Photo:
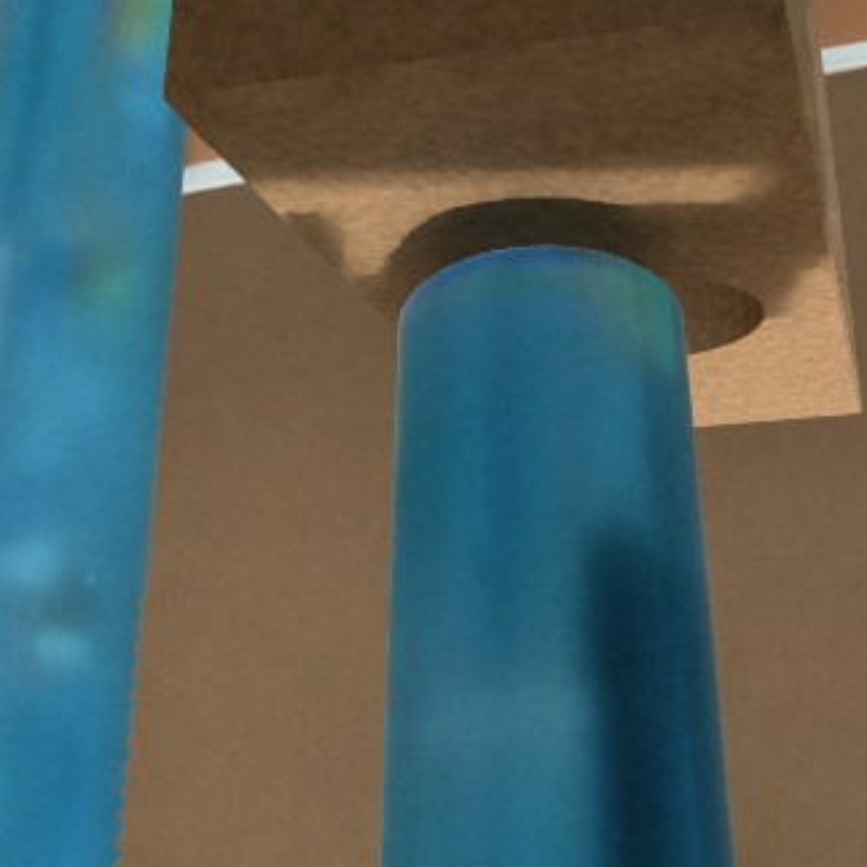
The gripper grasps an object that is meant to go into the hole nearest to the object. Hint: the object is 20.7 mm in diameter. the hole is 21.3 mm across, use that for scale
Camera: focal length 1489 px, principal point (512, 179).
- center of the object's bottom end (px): (540, 320)
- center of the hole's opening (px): (639, 321)
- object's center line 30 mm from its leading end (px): (553, 741)
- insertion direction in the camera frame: [-0.01, -0.90, 0.43]
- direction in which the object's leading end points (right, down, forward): [-0.01, -0.81, 0.59]
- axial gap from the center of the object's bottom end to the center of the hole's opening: 6.2 mm
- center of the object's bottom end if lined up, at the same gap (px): (642, 391)
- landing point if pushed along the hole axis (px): (539, 241)
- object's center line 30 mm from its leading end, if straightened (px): (550, 758)

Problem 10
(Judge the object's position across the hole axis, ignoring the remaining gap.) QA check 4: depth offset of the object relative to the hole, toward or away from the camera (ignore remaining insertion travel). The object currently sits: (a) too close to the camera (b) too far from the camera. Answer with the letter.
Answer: a

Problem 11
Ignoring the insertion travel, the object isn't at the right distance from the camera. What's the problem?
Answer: It's too close to the camera.

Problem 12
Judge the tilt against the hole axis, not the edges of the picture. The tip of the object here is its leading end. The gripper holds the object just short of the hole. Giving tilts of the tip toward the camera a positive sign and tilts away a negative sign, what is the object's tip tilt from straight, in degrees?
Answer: -11°

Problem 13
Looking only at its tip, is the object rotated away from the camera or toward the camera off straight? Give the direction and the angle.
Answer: Away from the camera, 11°

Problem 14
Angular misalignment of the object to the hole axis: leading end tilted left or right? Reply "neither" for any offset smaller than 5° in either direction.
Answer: neither

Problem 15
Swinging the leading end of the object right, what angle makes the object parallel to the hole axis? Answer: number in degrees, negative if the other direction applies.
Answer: 1
